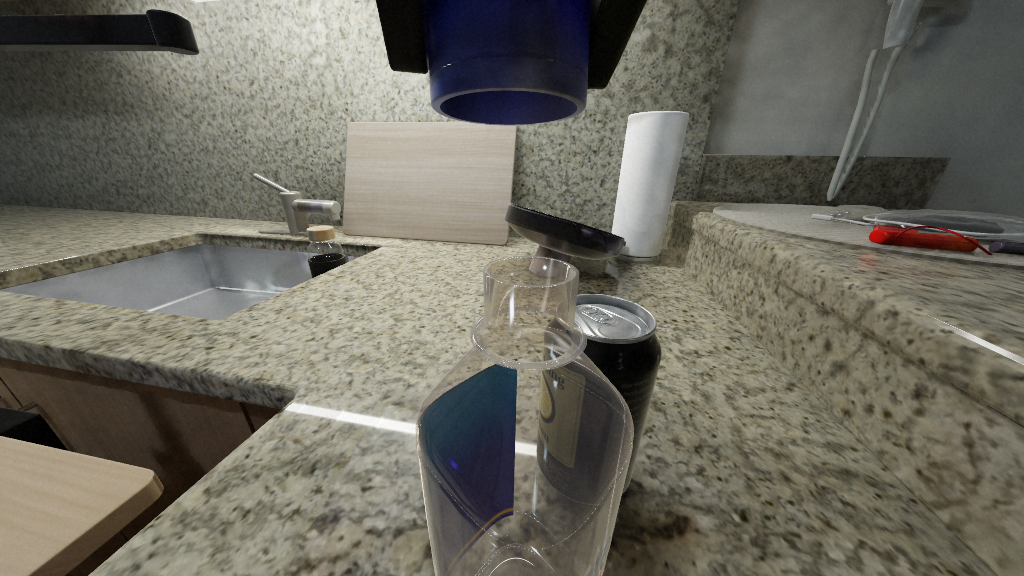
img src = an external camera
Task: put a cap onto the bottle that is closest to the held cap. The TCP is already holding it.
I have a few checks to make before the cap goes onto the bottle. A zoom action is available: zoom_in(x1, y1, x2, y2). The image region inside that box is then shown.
zoom_in(280, 0, 700, 420)
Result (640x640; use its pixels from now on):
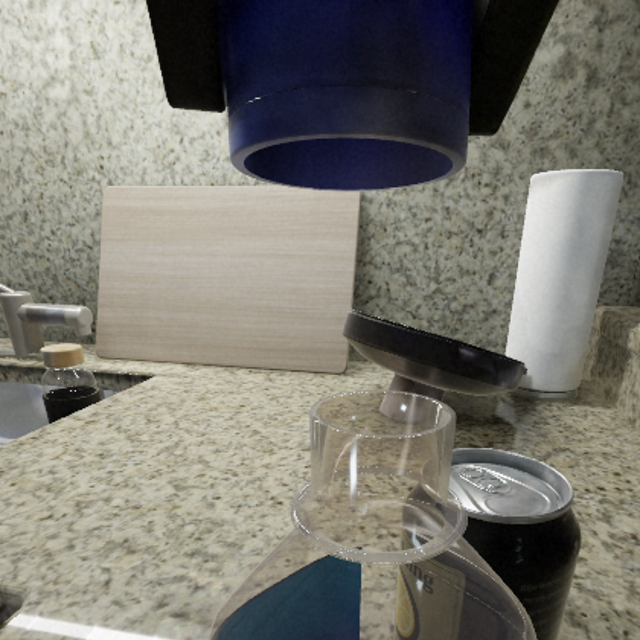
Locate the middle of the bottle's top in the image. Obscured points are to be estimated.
[382, 411]
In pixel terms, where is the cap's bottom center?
[348, 169]
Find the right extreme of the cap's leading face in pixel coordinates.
[464, 169]
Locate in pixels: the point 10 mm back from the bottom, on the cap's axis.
[348, 80]
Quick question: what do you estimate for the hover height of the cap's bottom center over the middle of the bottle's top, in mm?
35.9
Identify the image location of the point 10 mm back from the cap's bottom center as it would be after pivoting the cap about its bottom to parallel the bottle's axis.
[349, 77]
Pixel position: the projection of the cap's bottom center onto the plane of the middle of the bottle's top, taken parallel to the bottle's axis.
[345, 421]
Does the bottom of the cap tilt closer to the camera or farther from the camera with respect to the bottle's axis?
closer
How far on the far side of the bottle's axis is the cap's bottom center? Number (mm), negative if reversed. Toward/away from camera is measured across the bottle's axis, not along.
-5.5
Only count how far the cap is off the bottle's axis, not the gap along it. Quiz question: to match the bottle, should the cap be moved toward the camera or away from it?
Away from it
